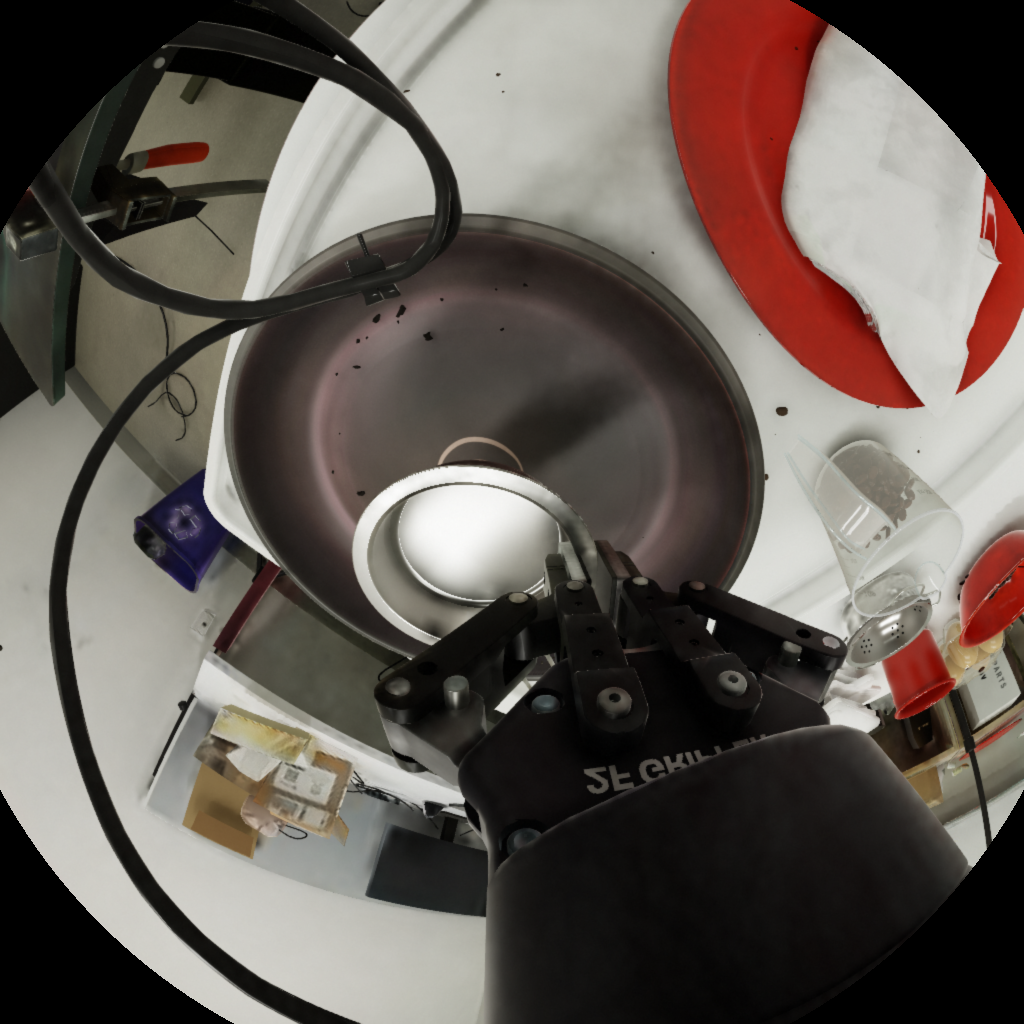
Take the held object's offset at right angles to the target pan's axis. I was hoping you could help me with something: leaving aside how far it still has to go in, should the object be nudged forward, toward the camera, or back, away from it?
back
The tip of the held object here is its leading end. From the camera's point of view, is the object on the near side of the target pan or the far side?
The near side.
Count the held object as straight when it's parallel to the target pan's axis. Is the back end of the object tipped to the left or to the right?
right
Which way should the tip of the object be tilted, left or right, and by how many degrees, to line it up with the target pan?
Right, 5 degrees
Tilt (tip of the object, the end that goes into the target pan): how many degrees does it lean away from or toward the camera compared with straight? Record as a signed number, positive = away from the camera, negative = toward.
9°
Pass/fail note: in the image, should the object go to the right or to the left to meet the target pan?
To the left
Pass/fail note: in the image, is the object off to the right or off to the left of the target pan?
Off to the right
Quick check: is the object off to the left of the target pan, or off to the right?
It's off to the right.
